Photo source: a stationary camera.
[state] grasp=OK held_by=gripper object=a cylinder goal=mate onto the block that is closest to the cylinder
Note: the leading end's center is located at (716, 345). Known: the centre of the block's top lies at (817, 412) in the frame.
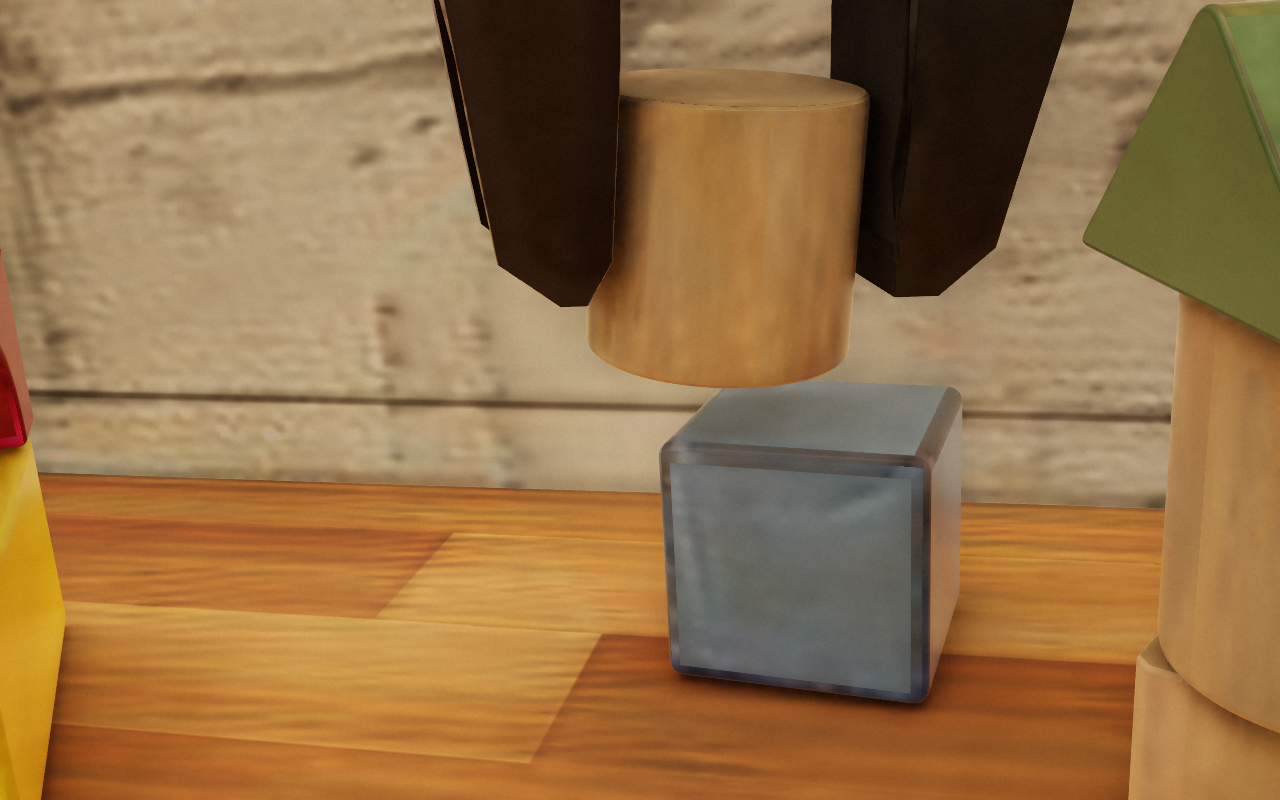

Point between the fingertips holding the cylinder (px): (726, 280)
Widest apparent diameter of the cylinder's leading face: 261 px
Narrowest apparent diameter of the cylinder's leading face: 83 px
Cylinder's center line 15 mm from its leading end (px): (723, 214)
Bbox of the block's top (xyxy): [657, 373, 961, 461]
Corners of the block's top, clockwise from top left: (726, 373), (961, 383), (931, 461), (657, 445)
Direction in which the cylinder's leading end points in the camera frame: [-0.03, 0.93, 0.36]
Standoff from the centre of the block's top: 9.9 mm
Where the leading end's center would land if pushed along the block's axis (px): (719, 428)
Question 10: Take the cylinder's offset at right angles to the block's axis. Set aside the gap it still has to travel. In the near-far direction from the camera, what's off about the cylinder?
It's too near the camera.
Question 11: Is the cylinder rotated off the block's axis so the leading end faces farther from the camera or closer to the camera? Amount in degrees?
3° farther
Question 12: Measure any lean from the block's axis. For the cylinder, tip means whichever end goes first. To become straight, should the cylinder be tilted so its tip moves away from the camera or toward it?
It should be tilted so its tip moves toward the camera.
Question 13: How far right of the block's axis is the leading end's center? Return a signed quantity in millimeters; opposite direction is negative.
-11.3
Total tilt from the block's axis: 6°
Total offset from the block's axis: 12.3 mm
